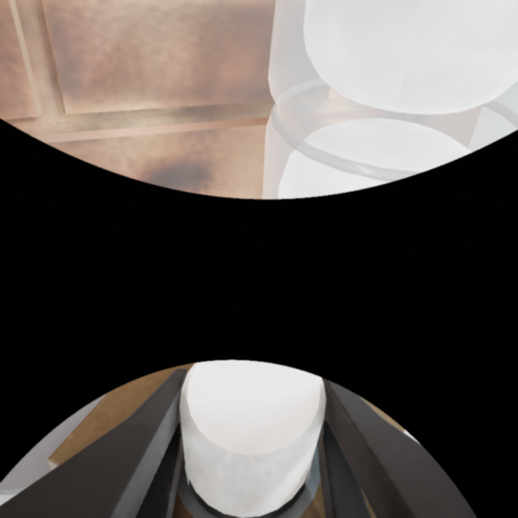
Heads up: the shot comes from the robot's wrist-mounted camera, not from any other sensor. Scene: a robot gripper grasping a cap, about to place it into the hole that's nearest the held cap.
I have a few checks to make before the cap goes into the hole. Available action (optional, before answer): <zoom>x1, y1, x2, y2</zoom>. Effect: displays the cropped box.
<zoom>160, 258, 420, 518</zoom>
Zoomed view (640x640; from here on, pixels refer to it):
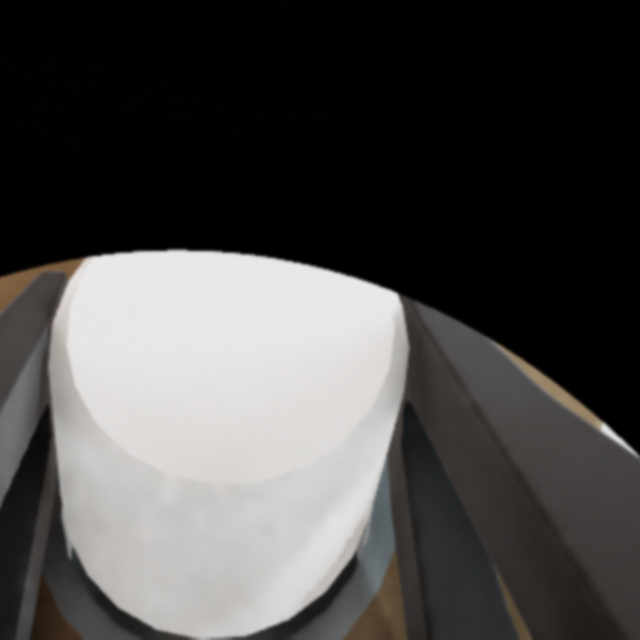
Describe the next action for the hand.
Swing the cap's upper end 4° away from the camera, pivoting on its lower end. Then guide it straight in.
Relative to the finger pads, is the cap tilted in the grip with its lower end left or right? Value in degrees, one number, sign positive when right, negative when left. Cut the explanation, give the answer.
0
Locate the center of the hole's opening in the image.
[219, 484]
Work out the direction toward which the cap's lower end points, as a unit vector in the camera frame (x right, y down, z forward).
[-0.05, 0.75, 0.66]
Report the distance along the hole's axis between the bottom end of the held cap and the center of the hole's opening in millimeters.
5 mm
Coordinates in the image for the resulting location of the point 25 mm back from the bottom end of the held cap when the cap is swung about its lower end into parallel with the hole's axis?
[227, 328]
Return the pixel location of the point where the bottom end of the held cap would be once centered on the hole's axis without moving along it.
[221, 461]
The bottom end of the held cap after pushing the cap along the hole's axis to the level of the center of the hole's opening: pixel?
[218, 486]
